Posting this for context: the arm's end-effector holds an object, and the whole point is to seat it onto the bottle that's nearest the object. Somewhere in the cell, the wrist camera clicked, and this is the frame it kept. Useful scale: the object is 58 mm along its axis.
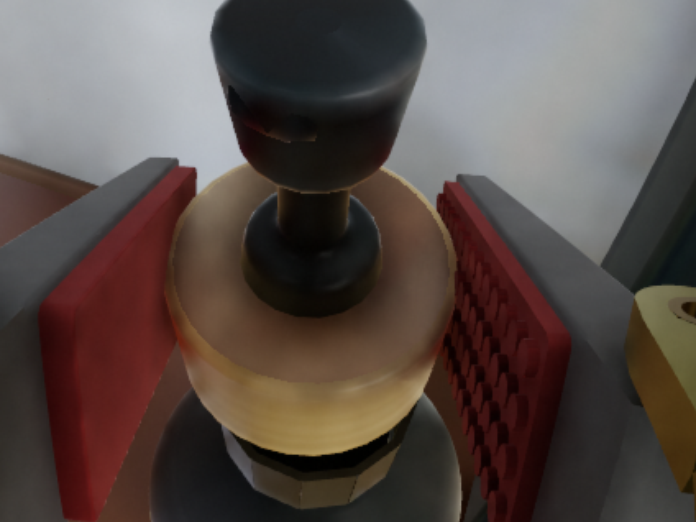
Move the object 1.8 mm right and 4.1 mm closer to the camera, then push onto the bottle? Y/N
Yes. It's already straight, so go ahead.
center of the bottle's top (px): (317, 383)
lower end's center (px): (308, 340)
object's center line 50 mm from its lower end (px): (317, 87)
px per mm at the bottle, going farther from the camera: 5.9
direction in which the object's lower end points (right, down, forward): [-0.02, 0.55, 0.83]
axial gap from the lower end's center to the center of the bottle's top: 6.4 mm
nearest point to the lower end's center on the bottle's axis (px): (318, 366)
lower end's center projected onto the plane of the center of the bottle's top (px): (307, 358)
